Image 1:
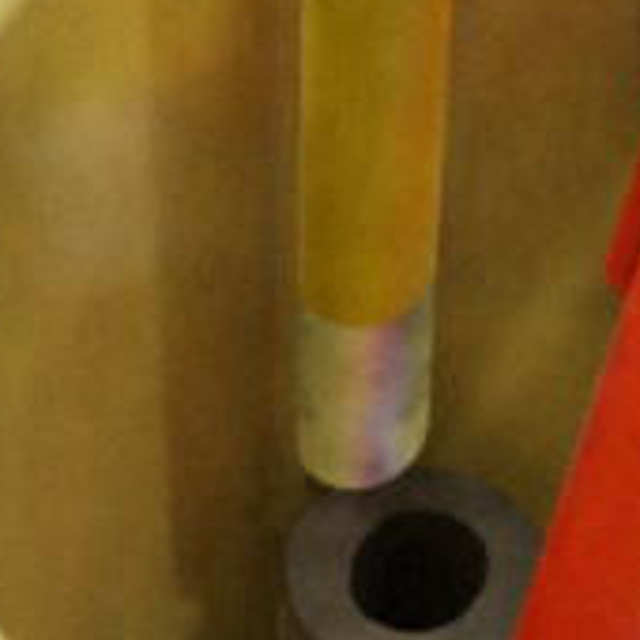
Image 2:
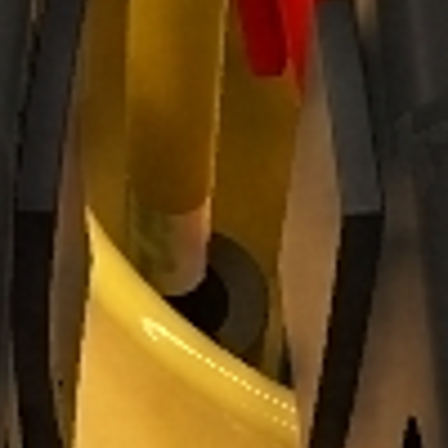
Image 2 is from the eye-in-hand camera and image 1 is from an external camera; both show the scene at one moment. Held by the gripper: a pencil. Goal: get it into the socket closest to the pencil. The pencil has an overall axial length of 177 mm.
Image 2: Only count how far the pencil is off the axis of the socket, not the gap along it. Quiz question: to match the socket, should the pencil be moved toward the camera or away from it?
Away from it
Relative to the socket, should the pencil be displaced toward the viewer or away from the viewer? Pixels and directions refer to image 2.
Away from the viewer
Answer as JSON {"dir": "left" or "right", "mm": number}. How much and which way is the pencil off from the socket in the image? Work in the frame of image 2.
{"dir": "left", "mm": 2.4}
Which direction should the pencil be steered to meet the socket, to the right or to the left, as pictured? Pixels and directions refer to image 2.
It should be steered to the right.
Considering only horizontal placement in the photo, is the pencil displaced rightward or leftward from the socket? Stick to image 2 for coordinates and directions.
It's displaced leftward.
